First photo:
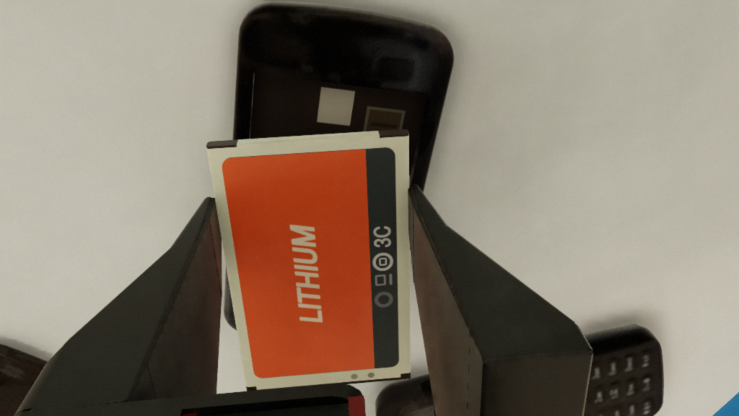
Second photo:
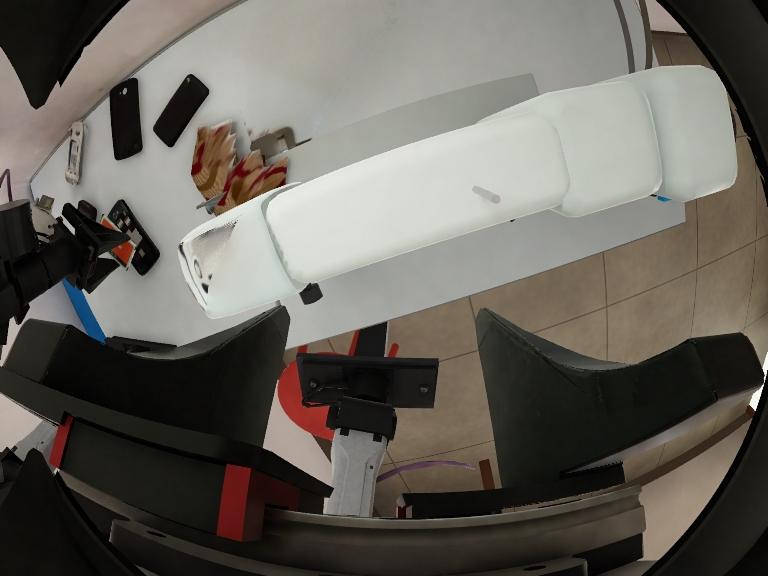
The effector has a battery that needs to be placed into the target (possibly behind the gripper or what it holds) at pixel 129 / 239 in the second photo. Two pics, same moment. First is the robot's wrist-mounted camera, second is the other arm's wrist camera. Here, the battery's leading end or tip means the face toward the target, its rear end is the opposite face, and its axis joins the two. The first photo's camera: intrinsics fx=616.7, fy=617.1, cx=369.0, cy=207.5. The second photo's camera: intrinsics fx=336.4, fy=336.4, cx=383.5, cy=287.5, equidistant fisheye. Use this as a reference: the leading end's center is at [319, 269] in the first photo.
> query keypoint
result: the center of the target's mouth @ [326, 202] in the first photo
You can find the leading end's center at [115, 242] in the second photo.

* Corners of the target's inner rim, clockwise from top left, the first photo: [252, 71], [432, 94], [385, 305], [237, 294]
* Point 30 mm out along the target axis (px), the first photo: [328, 251]
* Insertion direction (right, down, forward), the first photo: [-0.08, -0.52, 0.85]
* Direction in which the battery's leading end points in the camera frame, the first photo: [-0.09, -0.45, 0.89]
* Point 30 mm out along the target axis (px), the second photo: [117, 244]
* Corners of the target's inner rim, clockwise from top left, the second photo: [123, 209], [150, 248], [136, 268], [110, 230]
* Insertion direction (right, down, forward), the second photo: [0.05, -0.38, 0.92]
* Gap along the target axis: 34.4 mm
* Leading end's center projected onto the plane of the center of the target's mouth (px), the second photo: [128, 236]
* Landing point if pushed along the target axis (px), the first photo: [318, 210]
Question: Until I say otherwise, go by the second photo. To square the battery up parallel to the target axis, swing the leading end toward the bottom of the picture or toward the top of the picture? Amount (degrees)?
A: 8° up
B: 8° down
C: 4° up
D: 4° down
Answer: D
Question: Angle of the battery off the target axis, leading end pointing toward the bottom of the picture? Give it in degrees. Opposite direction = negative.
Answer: -4
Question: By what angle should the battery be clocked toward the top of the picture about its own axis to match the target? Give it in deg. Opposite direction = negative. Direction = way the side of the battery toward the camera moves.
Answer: -11
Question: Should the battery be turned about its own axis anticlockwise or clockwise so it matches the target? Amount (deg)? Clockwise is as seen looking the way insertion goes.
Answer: 11° clockwise
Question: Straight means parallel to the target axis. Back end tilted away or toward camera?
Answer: toward
